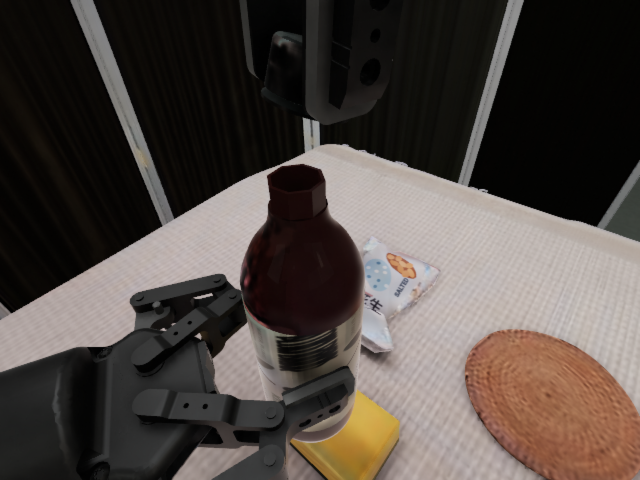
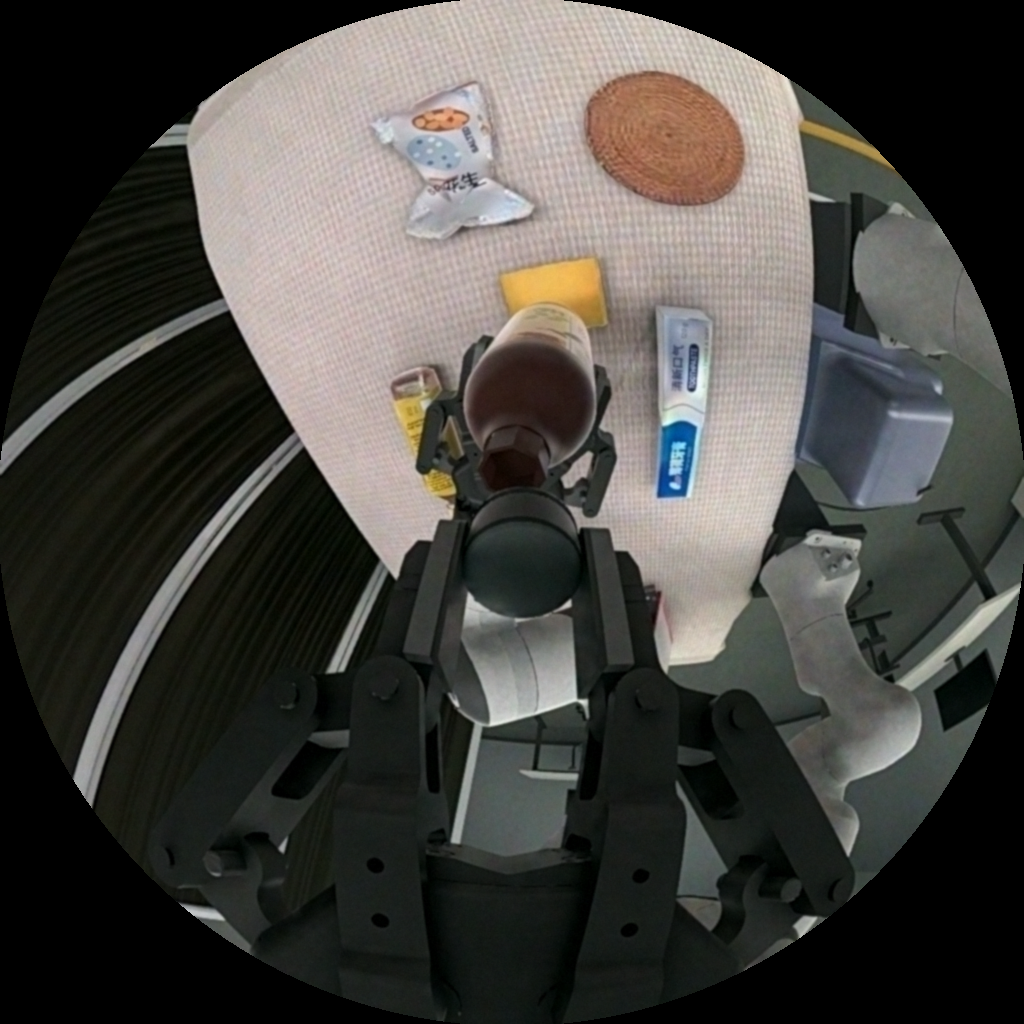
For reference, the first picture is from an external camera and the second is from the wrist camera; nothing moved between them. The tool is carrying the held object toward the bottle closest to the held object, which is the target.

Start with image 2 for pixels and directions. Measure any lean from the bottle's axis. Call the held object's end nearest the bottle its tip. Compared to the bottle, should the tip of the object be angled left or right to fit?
Right.
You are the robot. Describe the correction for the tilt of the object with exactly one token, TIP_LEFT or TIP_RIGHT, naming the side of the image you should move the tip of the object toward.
TIP_RIGHT
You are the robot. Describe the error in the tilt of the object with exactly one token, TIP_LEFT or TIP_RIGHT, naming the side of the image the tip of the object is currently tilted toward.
TIP_LEFT
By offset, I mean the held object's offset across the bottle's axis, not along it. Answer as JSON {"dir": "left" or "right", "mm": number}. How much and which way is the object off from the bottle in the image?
{"dir": "right", "mm": 7}
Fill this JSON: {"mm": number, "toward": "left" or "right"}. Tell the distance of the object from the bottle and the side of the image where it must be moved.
{"mm": 7, "toward": "left"}
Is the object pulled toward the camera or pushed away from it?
pulled
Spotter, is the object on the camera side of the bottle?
Yes
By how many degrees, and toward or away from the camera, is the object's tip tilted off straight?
18 degrees, away from the camera.
